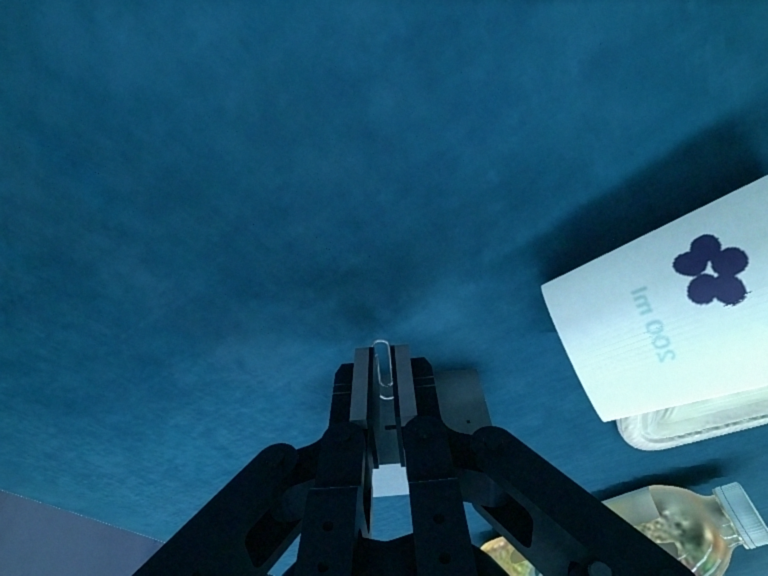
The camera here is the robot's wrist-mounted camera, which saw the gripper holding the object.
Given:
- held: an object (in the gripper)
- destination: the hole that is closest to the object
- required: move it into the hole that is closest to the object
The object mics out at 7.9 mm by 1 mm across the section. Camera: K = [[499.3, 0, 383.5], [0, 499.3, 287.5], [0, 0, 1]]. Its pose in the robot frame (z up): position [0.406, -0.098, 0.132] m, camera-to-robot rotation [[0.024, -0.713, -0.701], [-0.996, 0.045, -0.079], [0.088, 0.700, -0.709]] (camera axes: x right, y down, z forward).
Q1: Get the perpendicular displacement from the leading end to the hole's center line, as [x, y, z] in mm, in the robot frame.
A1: [0.0, -3.4, 0.0]
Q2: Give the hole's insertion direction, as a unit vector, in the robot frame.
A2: [-1.00, 0.00, 0.00]
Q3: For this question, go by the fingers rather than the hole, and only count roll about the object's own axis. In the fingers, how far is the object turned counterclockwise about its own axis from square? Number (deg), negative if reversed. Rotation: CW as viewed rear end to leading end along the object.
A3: 0
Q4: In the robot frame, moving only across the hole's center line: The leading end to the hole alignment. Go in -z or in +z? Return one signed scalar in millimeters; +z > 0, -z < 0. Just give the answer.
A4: 0.0
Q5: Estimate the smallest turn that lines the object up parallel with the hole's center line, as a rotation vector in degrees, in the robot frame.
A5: [0, -14, -6]
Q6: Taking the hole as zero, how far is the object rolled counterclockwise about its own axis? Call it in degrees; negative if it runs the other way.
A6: -3
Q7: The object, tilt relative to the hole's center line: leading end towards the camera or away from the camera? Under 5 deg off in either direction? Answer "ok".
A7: Towards
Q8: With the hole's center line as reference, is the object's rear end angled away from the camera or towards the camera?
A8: Away
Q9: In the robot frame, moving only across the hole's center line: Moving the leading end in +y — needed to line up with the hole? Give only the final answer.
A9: No
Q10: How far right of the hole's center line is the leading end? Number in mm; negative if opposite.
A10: -3.4
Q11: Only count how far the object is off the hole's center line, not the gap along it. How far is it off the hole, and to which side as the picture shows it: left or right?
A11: 3.4 mm to the left
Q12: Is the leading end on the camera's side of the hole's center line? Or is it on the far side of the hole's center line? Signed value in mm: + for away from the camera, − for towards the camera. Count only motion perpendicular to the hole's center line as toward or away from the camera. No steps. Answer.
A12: -0.5
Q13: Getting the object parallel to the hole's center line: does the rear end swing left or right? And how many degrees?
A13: 8 deg right
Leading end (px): (388, 398)
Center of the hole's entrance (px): (395, 427)
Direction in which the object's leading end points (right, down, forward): [0.10, 0.85, 0.51]
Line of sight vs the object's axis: 47 deg
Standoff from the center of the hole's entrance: 21.2 mm
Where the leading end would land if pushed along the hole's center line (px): (387, 427)
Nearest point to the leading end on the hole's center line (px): (397, 398)
